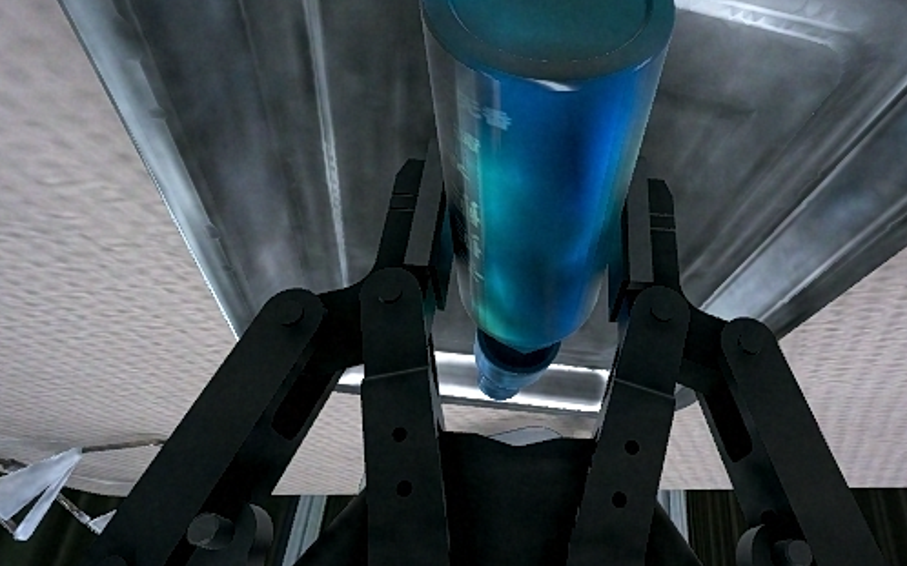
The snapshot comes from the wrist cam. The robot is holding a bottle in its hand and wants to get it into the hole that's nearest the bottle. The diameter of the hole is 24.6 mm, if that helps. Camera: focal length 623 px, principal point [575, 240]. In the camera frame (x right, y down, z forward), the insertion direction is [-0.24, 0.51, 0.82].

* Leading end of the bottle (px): [527, 319]
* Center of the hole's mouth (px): [520, 333]
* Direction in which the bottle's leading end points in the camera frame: [-0.09, 0.52, 0.85]
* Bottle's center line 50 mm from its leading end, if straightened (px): [562, 239]
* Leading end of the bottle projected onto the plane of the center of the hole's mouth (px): [520, 333]
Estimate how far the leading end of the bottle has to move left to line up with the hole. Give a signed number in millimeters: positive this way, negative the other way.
0.3
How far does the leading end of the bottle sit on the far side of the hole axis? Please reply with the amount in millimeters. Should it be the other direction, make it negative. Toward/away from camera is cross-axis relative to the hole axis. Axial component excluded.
-0.1
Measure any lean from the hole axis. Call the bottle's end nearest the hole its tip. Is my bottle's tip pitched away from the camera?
Yes.
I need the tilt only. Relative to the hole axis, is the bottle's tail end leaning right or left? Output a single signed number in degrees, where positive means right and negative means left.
-8.1
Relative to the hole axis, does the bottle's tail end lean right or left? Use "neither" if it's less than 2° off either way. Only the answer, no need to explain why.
Left
